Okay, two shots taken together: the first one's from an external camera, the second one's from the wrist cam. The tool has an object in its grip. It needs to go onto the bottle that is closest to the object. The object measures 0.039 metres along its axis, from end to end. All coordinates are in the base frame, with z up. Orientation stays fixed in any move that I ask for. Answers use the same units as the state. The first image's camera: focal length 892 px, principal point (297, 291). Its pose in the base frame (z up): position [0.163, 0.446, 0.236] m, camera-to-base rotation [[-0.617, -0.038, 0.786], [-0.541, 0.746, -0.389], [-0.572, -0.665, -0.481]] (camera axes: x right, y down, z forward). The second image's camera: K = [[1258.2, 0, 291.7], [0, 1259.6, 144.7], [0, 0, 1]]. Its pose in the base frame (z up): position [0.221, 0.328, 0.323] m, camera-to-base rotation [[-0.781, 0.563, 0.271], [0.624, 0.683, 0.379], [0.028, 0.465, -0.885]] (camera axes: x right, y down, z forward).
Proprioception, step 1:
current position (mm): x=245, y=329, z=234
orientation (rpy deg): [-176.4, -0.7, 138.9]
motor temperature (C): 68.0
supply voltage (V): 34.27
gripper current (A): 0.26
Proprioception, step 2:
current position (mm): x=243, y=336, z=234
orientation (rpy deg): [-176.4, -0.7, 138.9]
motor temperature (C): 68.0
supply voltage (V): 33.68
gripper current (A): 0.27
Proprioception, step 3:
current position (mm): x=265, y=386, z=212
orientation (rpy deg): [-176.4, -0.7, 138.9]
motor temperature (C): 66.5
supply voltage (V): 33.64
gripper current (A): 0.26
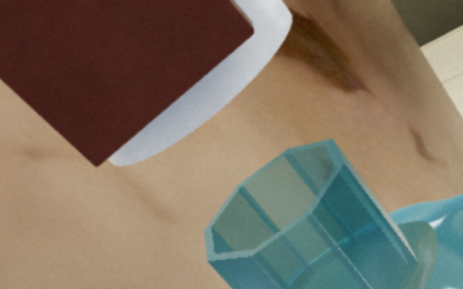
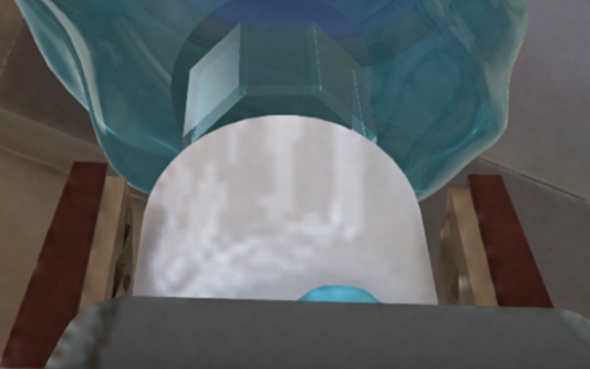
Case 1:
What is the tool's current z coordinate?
212

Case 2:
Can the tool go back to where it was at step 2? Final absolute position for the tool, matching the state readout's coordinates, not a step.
x=243, y=336, z=234
